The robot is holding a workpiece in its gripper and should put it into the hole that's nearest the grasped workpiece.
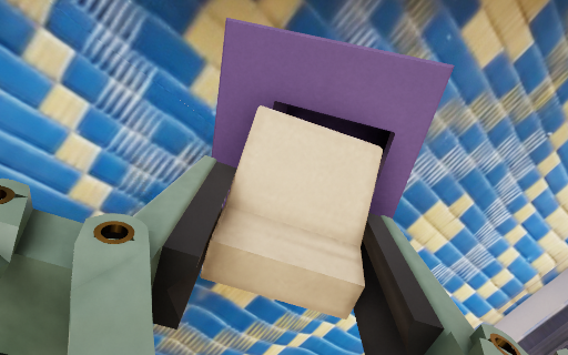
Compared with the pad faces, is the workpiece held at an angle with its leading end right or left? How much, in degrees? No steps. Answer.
Right, 2 deg
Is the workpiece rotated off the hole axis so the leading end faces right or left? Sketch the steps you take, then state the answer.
Leading end at [299, 182]
30 mm back along its center line: [300, 220]
If it were straight, that would be at [274, 216]
The difference has a component of 25.5 px right
At about 3.14 px/mm, that's 25.5 / 3.14 = 8.1 mm
Its tail end leans asin(8.1 / 30) = 16° that way, so its leading end points left
Final answer: Left
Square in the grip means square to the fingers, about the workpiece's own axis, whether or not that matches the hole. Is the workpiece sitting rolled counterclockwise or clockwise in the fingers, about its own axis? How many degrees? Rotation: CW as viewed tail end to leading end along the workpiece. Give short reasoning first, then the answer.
Across its leading end, its midline runs from [241, 163] to [355, 200]
Square in the fingers, that would run from [242, 162] to [354, 202]
So it's rolled about 2° counterclockwise
Final answer: Counterclockwise, 2 deg
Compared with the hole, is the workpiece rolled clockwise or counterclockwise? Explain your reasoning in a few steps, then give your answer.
Across its leading end, its midline runs from [241, 163] to [355, 200]
Matched to the hole, that would run from [240, 170] to [357, 194]
So it's rolled about 7° clockwise
Final answer: Clockwise
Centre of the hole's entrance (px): [317, 172]
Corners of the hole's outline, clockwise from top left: [274, 100], [395, 132], [357, 238], [255, 203]
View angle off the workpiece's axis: 22 deg
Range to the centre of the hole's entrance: 13.4 cm
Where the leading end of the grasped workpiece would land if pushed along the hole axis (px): [308, 170]
